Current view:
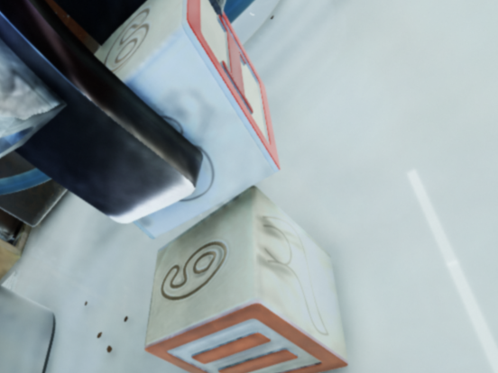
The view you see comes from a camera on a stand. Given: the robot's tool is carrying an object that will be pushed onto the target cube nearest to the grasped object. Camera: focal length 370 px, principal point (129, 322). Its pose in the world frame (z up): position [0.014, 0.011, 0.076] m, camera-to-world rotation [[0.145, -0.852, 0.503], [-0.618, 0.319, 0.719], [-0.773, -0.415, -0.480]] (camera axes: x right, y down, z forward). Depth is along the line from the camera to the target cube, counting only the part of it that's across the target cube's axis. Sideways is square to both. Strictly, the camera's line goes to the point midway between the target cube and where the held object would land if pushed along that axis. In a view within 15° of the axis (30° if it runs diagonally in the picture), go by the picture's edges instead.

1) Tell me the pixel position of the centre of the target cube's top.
(195, 270)
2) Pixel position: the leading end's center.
(208, 166)
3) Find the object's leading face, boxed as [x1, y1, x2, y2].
[151, 85, 281, 242]
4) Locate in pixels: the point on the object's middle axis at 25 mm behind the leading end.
(134, 75)
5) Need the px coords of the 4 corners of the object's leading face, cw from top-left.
(159, 162), (267, 85), (281, 171), (151, 242)
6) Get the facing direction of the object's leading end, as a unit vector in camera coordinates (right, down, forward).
[0.68, 0.43, 0.59]
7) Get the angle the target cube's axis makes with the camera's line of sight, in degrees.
57°
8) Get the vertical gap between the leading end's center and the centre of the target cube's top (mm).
6 mm
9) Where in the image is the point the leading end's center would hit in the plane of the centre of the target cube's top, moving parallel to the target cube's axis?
(224, 180)
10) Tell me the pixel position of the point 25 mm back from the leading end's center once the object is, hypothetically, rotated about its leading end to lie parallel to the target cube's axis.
(122, 87)
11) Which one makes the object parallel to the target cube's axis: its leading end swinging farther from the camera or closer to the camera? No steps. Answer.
closer
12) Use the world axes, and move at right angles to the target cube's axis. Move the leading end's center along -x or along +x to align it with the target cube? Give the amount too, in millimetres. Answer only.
-x, 23 mm
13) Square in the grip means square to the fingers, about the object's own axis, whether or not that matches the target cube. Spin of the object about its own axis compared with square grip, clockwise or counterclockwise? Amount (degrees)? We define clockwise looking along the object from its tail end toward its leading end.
counterclockwise, 13°
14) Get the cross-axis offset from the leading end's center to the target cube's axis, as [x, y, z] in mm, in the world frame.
[-23.0, 7.3, 0.0]
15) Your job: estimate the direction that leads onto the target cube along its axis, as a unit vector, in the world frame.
[0.00, 0.00, -1.00]
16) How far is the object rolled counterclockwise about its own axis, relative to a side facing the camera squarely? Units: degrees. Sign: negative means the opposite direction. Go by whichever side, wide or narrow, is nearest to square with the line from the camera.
-22
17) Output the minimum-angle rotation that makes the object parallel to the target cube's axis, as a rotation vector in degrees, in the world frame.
[-8, 2, 0]
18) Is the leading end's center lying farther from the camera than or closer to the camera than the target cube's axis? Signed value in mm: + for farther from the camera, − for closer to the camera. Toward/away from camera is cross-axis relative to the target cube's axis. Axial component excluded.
+15
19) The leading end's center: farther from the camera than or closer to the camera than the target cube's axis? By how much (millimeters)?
farther, 15 mm
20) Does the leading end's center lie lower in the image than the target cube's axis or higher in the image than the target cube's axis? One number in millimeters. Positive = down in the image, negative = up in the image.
-19
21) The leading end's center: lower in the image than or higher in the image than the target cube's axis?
higher
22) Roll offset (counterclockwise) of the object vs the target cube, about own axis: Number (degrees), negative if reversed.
+2
